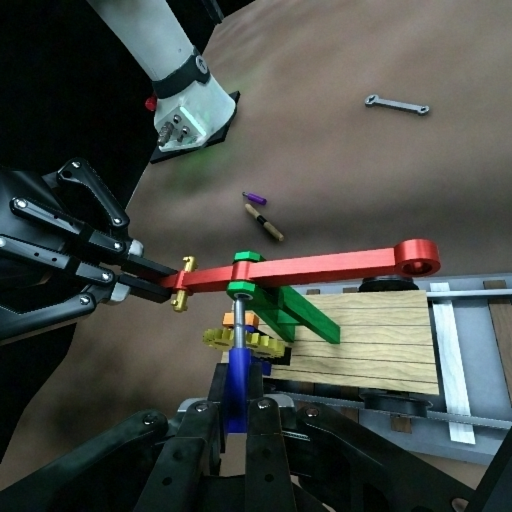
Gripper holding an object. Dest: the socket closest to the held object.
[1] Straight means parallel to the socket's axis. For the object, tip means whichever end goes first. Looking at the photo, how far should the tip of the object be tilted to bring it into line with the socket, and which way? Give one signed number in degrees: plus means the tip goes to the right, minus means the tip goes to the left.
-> 10°
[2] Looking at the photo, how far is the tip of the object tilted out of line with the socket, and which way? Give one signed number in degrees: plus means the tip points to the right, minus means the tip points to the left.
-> -10°
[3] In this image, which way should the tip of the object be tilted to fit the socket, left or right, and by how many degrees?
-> Right, 10 degrees
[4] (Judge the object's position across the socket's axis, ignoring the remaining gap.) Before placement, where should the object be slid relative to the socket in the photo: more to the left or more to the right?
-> It should be slid more to the right.
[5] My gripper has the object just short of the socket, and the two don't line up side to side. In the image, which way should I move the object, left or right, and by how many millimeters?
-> Right, 2.1 mm
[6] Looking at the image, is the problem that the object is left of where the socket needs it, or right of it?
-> It's left of it.
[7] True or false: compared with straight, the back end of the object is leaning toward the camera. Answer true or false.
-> true
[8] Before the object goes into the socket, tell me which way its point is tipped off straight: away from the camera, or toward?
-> Away
